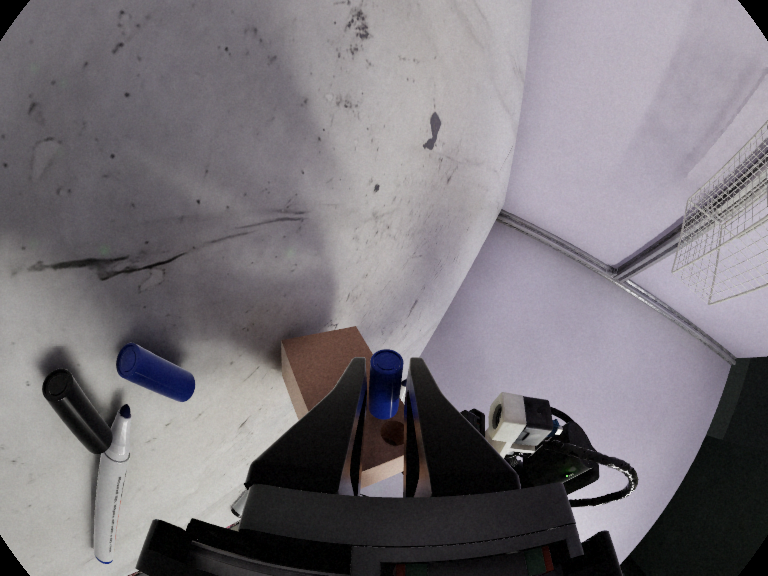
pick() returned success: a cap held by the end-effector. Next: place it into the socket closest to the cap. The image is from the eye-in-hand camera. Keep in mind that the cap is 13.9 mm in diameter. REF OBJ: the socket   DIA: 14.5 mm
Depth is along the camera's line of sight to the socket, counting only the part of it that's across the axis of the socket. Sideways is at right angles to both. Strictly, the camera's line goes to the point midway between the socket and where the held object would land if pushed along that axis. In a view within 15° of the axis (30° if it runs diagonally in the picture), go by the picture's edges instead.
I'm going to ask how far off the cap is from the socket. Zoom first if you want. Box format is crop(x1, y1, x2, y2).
crop(310, 350, 440, 480)
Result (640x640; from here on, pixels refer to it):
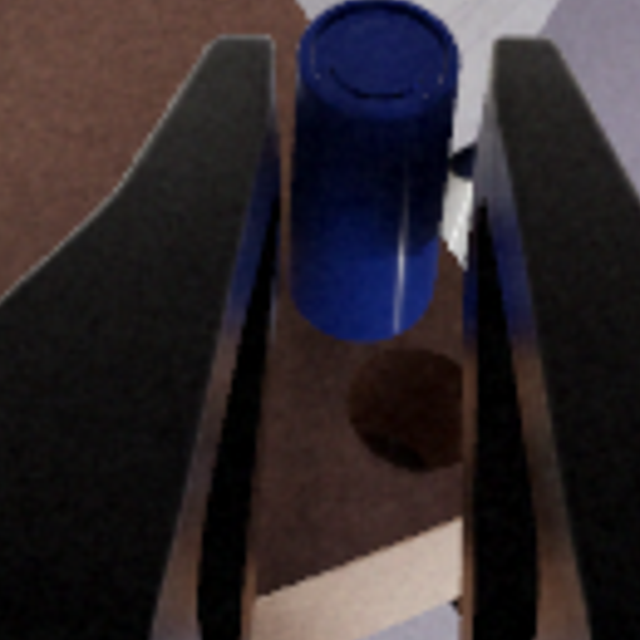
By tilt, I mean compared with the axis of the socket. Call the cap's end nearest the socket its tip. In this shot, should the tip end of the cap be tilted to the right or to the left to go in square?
It should be tilted to the left.
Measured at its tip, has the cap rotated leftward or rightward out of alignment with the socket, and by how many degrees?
Rightward, 9°
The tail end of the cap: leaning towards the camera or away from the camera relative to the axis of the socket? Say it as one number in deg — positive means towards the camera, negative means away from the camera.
5
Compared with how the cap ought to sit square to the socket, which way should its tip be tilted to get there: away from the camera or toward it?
Toward it
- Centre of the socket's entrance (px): (417, 408)
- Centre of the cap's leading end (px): (361, 279)
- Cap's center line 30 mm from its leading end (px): (376, 86)
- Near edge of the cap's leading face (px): (331, 337)
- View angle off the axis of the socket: 31 deg
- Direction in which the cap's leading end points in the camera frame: [-0.04, 0.80, 0.60]
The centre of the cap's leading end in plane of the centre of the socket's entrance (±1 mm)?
No
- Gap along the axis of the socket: 15.4 mm
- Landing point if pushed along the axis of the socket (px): (328, 355)
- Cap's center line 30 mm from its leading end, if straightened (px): (442, 87)
